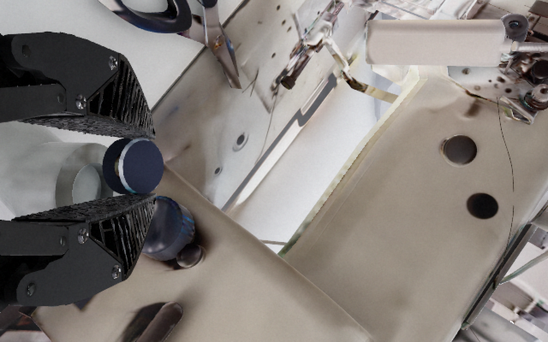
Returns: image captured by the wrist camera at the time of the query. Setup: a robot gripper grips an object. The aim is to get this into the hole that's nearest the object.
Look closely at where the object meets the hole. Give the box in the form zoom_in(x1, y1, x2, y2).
zoom_in(20, 60, 210, 250)
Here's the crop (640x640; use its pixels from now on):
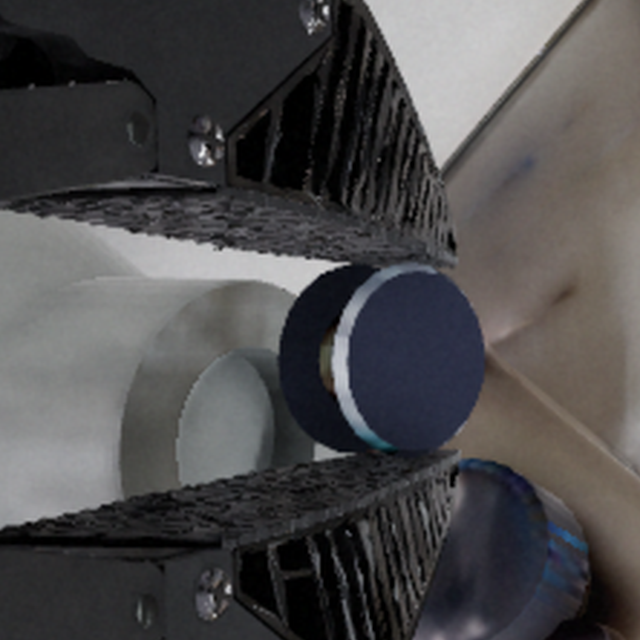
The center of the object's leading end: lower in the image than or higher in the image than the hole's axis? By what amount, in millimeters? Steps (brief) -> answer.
Leading end at (352, 358), hole at (250, 441)
Gap along the axis ≈ 18.8 mm
Pushed straight in, it lands at (243, 354)
Its miss has a component of 86.5 px toward the top of the picture
Scale that way ≈ 7.07 px/mm
Offset = 86.5 / 7.07 = 12.2 mm
So: higher, 12.2 mm
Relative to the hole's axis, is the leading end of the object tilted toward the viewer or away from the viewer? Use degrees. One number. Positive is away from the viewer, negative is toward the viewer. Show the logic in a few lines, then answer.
If it were straight, the object would be seen about 51° from end-on
It's seen about 39° from end-on
Its rear end leans 51 - 39 = 12° toward the viewer, so its leading end points away from the viewer
So: +12
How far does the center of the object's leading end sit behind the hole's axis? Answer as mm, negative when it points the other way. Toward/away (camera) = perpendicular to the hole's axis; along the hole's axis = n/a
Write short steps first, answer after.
Leading end at (352, 358), hole at (250, 441)
Gap along the axis ≈ 18.8 mm
Pushed straight in, it lands at (243, 354)
Its miss has a component of 13.5 px toward the viewer
Scale that way ≈ 5.24 px/mm
Offset = 13.5 / 5.24 = 2.6 mm
So: -2.6
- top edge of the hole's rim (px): (257, 346)
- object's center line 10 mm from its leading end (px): (402, 360)
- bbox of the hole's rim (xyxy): [176, 345, 316, 537]
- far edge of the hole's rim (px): (317, 442)
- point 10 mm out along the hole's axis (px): (307, 445)
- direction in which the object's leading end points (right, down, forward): [-0.85, -0.03, 0.52]
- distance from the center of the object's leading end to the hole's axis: 12.5 mm
